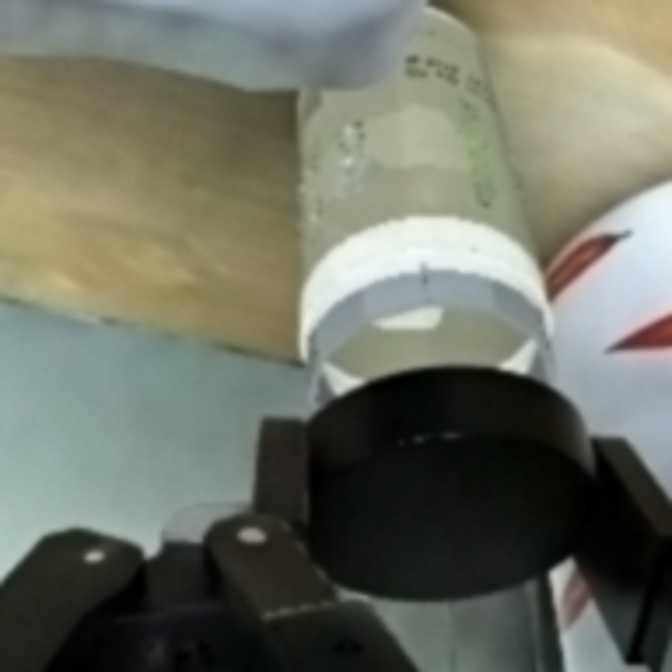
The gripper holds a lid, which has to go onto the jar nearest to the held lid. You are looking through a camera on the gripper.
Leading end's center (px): [439, 464]
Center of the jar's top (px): [432, 389]
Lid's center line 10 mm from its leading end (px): [445, 514]
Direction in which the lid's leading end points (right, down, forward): [-0.01, -0.82, 0.57]
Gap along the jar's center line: 18 mm
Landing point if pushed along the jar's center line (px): [430, 382]
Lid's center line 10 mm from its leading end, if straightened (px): [444, 514]
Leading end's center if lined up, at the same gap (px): [441, 470]
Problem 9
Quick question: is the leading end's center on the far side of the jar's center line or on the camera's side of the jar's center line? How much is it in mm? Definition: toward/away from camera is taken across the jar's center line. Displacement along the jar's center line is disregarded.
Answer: 2 mm to the camera's side
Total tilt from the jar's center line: 1°
